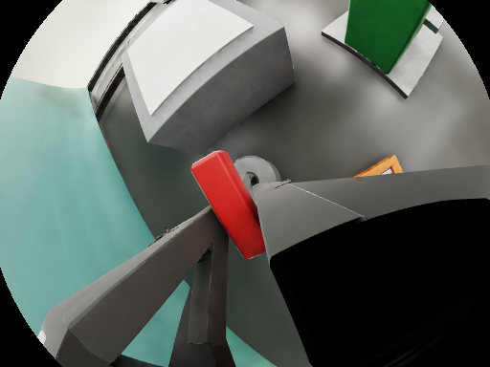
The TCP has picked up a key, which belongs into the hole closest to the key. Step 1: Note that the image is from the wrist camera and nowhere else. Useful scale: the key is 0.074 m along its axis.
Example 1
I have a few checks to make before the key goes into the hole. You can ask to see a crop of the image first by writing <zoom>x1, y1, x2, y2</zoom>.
<zoom>170, 130, 270, 230</zoom>
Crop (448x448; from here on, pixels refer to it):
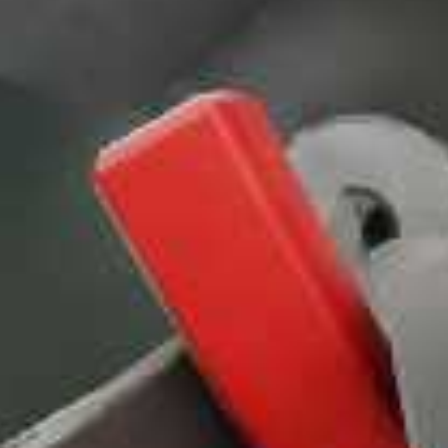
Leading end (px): (332, 216)
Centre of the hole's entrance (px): (352, 233)
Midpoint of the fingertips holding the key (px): (305, 314)
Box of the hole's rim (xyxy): [309, 188, 396, 279]
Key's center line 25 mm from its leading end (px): (321, 246)
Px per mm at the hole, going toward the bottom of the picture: 5.5
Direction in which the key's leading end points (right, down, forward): [0.05, -0.20, 0.98]
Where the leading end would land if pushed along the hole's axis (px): (343, 216)
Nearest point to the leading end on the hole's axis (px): (341, 234)
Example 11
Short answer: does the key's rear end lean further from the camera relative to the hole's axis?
No
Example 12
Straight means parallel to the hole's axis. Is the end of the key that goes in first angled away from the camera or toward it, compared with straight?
away
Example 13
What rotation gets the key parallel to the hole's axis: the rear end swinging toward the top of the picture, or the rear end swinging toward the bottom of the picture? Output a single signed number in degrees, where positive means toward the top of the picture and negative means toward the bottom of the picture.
10
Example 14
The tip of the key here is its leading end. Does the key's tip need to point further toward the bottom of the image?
Yes
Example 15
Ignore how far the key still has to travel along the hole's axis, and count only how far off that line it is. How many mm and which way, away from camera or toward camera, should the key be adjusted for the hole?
1.7 mm toward the camera.
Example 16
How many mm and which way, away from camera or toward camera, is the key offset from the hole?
1.7 mm away from the camera.
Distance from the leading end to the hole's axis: 3.5 mm
